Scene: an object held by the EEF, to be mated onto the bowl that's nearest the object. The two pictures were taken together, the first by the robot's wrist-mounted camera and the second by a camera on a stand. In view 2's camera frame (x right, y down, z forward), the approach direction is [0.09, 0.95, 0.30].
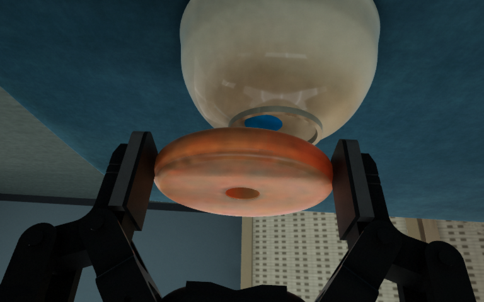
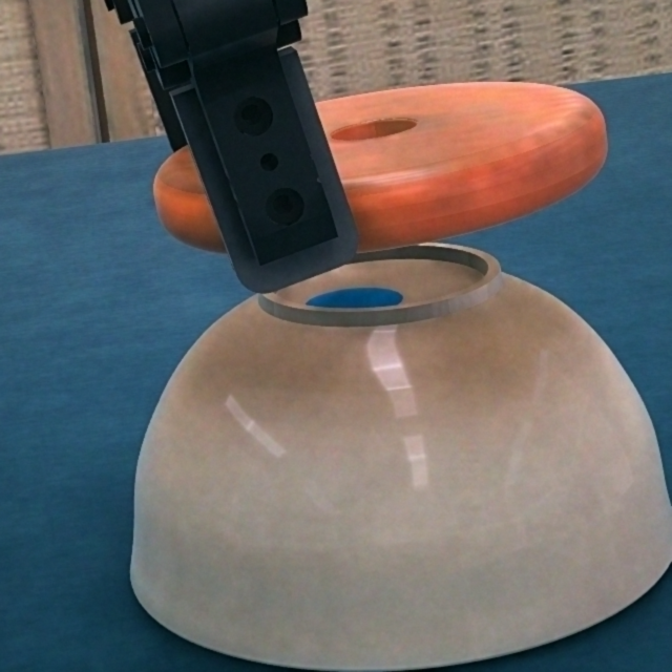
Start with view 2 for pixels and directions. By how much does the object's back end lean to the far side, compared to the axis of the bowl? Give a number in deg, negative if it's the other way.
0

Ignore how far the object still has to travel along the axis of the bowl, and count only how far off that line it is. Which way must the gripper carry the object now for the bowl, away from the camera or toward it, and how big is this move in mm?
Away from the camera, 15 mm.

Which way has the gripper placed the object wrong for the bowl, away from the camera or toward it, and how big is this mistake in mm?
Toward the camera, 15 mm.

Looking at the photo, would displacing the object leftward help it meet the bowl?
Yes

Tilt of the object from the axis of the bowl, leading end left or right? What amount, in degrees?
4 degrees right

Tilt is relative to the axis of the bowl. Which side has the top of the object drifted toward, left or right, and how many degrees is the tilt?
Left, 4°
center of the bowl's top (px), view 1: (274, 135)
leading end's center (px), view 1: (243, 168)
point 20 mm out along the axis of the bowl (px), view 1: (273, 170)
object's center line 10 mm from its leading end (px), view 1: (243, 186)
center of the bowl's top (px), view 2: (378, 275)
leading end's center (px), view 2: (384, 197)
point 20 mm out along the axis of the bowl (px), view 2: (370, 181)
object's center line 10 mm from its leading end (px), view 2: (376, 147)
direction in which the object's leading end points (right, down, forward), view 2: [0.15, 0.94, 0.30]
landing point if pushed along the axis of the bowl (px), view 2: (392, 294)
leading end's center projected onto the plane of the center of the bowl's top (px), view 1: (246, 133)
